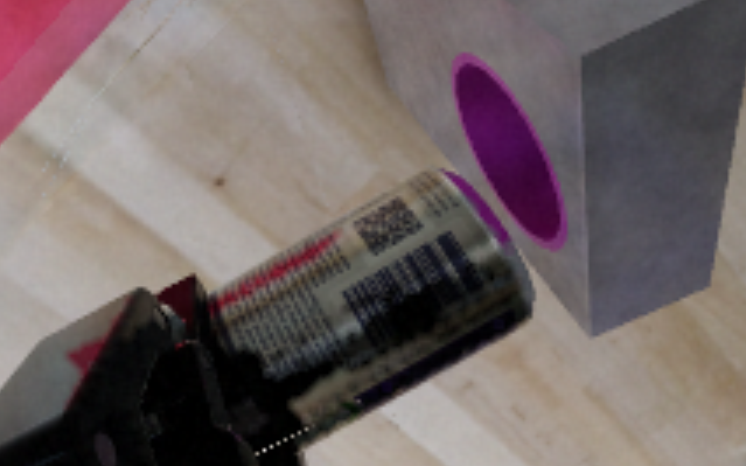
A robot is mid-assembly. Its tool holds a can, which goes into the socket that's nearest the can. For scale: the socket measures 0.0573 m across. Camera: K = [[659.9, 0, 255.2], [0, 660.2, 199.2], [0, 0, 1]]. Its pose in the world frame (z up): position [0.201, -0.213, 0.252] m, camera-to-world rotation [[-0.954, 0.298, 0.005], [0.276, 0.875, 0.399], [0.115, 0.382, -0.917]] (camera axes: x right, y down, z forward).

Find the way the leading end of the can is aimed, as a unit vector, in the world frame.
[-0.97, -0.22, -0.04]
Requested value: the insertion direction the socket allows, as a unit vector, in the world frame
[-0.99, -0.15, 0.00]
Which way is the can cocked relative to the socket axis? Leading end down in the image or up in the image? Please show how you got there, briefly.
Leading end at (488, 236)
50 mm back along its center line: (339, 321)
If it were straight, that would be at (332, 307)
The difference has a component of 15.4 px down in the image
At about 3.45 px/mm, that's 15.4 / 3.45 = 4.5 mm
Its tail end leans asin(4.5 / 50) = 5° that way, so its leading end points up in the image
Answer: Up
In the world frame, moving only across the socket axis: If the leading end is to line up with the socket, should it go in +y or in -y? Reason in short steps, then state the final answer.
Move down in the image ≈ -20.2 mm, along [-0.12, 0.84, 0.52]
Move away from the camera ≈ 1.3 mm, along [-0.08, 0.52, -0.85]
y: -20.2 × 0.84 + 1.3 × 0.52 = -16.3 mm
Answer: -y
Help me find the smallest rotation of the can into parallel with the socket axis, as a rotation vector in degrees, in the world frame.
[0, 3, -4]
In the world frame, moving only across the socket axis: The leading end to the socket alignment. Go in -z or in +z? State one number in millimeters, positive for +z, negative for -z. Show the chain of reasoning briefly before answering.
Move down in the image ≈ -20.2 mm, along [-0.12, 0.84, 0.52]
Move away from the camera ≈ 1.3 mm, along [-0.08, 0.52, -0.85]
z: -20.2 × 0.52 + 1.3 × -0.85 = -11.6 mm
Answer: -11.6
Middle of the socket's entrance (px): (503, 152)
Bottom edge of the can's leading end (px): (532, 306)
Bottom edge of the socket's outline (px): (549, 241)
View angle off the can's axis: 78°
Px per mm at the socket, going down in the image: 3.4
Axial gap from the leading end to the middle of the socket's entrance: 15.1 mm
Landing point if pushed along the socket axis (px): (537, 214)
